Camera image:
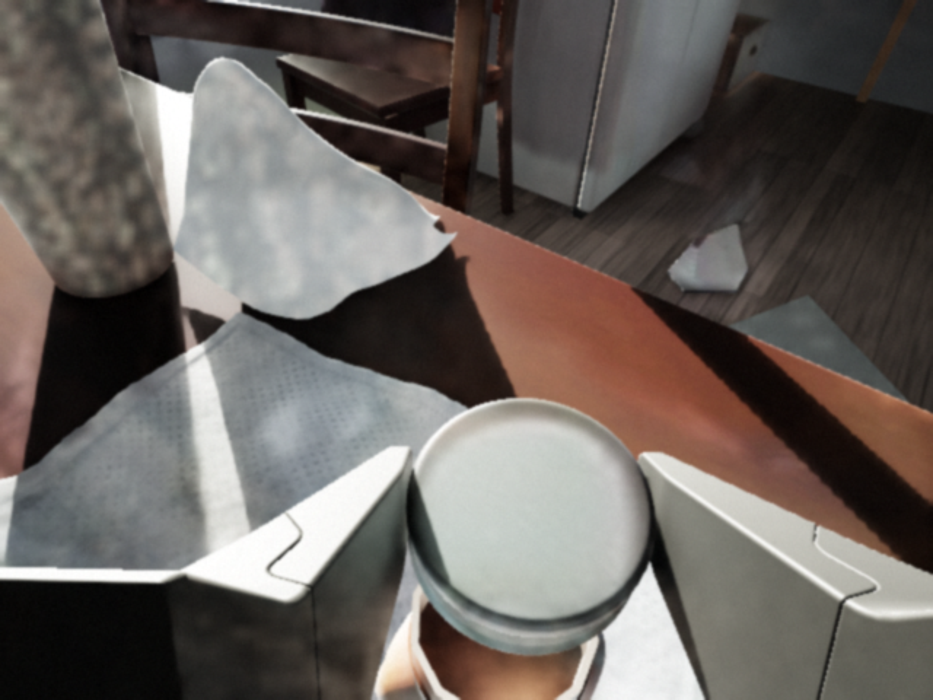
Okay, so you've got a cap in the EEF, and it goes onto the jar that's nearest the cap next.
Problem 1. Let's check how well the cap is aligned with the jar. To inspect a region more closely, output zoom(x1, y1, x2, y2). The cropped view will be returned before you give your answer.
zoom(310, 280, 730, 700)
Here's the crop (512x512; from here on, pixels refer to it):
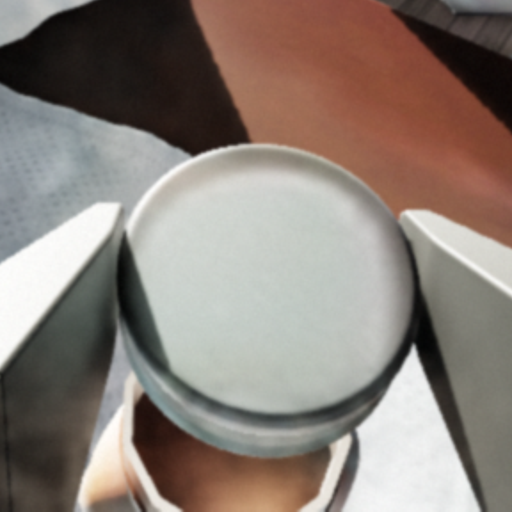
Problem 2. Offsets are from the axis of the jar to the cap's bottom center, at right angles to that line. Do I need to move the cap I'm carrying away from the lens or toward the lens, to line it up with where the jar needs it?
I need to move it toward the lens.
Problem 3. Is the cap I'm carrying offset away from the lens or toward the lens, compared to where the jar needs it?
It's offset away from the lens.
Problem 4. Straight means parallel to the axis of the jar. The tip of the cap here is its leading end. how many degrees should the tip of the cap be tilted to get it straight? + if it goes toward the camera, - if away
+5°
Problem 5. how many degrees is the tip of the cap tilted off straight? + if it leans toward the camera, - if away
-5°
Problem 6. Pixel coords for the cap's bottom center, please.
x=259, y=304
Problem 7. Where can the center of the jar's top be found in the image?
x=235, y=411
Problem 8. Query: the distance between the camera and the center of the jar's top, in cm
12.3 cm
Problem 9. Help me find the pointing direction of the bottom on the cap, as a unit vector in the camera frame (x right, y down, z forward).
[-0.02, 0.65, 0.76]
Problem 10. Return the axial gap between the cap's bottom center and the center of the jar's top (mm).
17 mm
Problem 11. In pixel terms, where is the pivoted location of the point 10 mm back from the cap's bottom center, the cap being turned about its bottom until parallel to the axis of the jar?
x=266, y=268
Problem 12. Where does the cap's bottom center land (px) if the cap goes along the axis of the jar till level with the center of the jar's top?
x=249, y=354
